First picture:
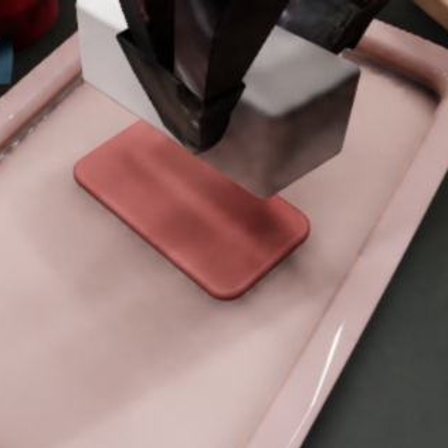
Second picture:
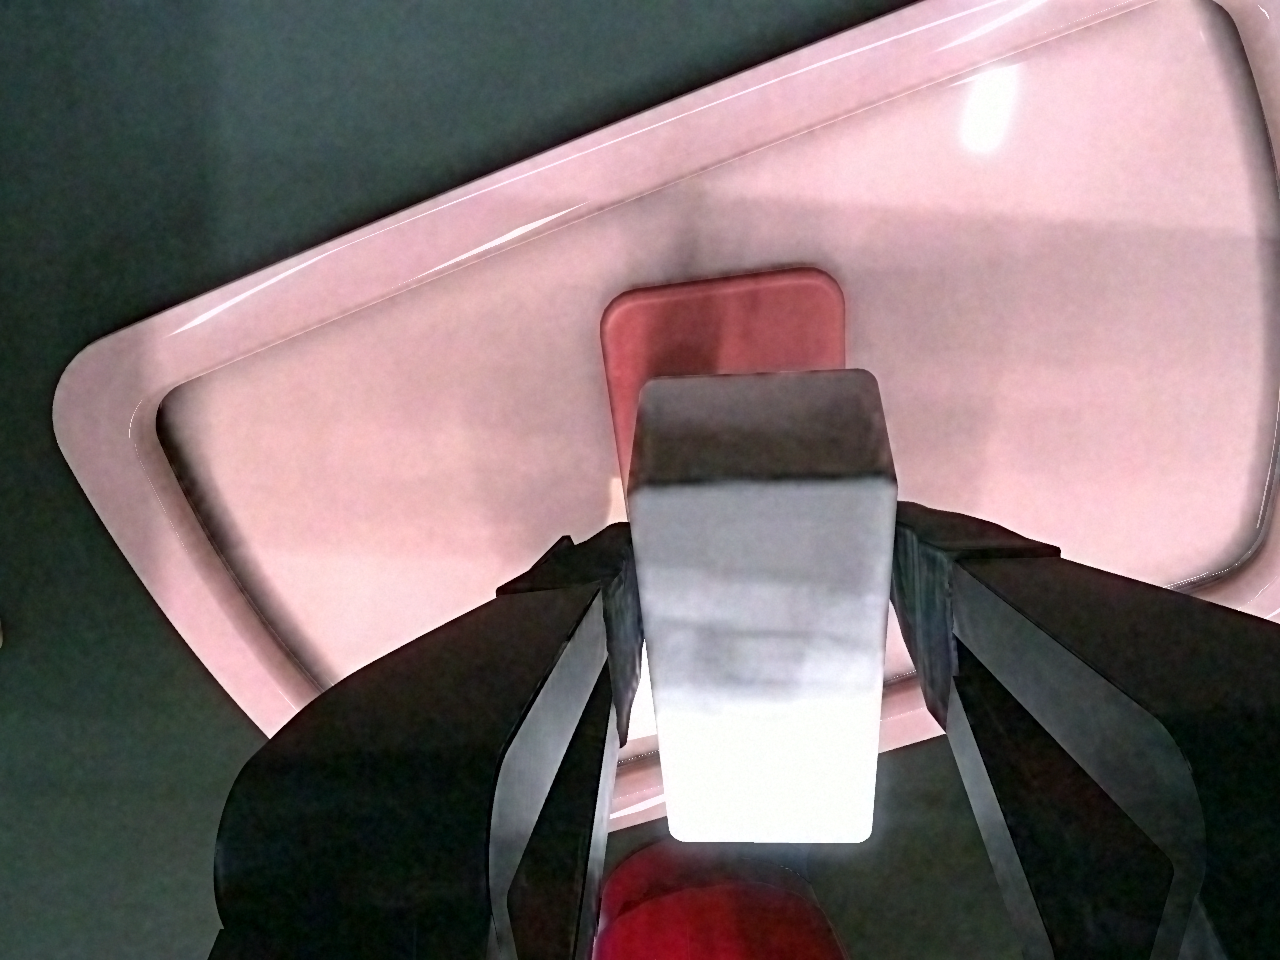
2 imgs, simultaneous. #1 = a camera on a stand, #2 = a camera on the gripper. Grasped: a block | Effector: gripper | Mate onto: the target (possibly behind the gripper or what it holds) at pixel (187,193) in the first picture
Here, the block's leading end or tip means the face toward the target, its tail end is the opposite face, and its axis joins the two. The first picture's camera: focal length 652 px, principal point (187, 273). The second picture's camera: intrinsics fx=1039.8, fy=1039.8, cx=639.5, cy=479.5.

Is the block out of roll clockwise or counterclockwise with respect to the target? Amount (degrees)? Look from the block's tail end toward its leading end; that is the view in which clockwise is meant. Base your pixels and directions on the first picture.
clockwise, 1 deg
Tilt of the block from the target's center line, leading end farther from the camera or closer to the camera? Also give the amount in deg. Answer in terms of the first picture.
closer, 8 deg
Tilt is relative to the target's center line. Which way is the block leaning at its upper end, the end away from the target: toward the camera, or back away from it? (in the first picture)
Back away from it
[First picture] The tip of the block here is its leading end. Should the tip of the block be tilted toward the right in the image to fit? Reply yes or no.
yes
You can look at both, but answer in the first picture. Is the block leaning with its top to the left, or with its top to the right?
Top to the right
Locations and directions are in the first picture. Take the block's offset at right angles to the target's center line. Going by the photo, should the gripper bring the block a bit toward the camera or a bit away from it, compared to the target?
A bit away from the camera, 5.3 mm.
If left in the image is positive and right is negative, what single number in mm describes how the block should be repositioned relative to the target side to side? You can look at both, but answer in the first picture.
+5.5 mm
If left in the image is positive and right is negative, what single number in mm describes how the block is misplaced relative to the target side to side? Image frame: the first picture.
-5.5 mm
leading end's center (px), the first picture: (204, 117)
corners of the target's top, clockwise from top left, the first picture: (62, 167), (155, 105), (321, 222), (227, 304)
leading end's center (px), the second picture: (762, 564)
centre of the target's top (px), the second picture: (734, 475)
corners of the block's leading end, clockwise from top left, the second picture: (644, 372), (872, 362), (853, 714), (680, 715)
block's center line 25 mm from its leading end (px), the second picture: (766, 691)
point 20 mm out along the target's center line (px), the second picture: (750, 538)
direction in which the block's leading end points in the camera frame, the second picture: [0.07, -0.62, 0.78]
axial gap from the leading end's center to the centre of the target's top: 37.1 mm
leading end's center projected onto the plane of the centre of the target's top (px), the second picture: (730, 440)
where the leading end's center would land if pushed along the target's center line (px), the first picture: (204, 206)
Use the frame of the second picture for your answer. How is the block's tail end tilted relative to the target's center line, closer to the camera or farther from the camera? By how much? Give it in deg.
farther, 3 deg
